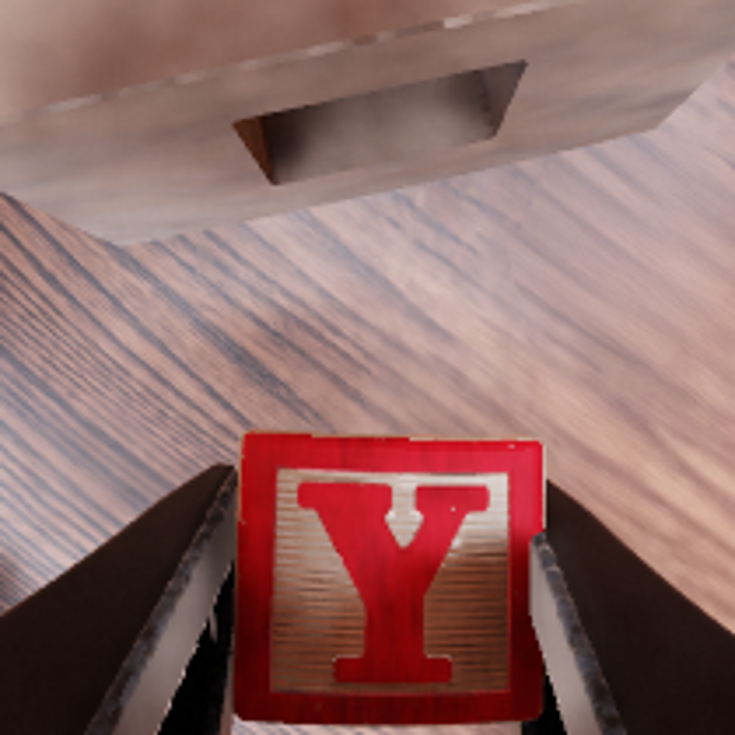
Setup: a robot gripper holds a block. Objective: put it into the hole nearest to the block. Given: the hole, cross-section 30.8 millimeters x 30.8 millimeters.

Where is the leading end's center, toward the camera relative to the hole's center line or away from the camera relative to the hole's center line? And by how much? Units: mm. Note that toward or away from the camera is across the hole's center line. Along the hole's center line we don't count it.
away, 2 mm
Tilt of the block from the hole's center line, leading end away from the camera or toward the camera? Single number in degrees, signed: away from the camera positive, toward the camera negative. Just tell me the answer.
+8
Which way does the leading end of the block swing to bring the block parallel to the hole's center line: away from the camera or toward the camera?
toward
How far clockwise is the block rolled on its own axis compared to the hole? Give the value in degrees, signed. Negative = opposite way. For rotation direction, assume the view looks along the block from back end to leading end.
+5
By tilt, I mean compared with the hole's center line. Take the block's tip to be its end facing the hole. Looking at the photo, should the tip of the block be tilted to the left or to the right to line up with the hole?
To the left.
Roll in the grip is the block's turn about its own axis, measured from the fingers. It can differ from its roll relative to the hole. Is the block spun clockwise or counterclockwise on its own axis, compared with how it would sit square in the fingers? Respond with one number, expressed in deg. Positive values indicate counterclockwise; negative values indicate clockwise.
-5
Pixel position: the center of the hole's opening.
(382, 131)
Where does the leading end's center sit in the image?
(384, 439)
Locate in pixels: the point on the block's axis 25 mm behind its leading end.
(380, 652)
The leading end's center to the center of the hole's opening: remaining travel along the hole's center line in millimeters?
35 mm
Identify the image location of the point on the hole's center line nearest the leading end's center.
(452, 426)
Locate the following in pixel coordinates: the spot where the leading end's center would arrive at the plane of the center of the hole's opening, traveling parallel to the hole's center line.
(320, 150)
